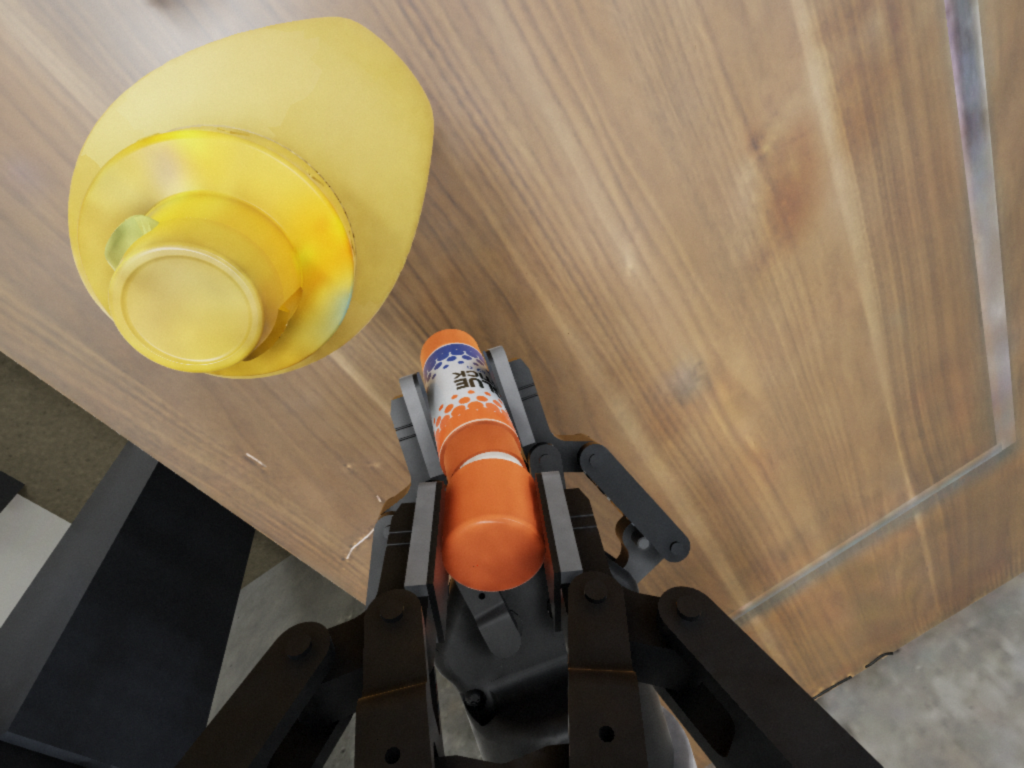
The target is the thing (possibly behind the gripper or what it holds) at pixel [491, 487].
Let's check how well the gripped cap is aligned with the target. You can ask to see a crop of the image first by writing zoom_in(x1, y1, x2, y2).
zoom_in(360, 400, 560, 600)
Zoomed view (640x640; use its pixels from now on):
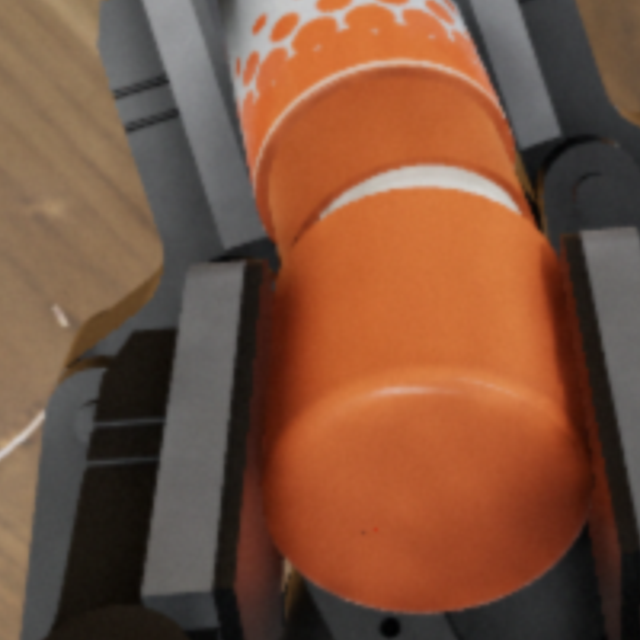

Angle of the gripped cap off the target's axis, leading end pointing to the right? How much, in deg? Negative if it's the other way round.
+10

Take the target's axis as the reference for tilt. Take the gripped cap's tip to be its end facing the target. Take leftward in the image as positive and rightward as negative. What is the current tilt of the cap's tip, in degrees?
-10°

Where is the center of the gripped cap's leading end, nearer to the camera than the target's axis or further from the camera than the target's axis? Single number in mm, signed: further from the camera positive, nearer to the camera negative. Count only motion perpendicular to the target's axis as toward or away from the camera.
-0.6

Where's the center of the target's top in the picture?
[420, 279]

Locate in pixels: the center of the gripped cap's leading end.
[420, 303]

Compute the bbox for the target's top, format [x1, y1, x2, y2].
[302, 182, 533, 371]

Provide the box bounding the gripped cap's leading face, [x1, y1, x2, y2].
[273, 184, 566, 412]

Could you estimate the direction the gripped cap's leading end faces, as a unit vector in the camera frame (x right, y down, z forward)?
[-0.06, -0.48, 0.87]

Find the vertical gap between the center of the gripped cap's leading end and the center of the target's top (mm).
3.8 mm

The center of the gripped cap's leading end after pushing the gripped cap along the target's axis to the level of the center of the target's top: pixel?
[412, 277]
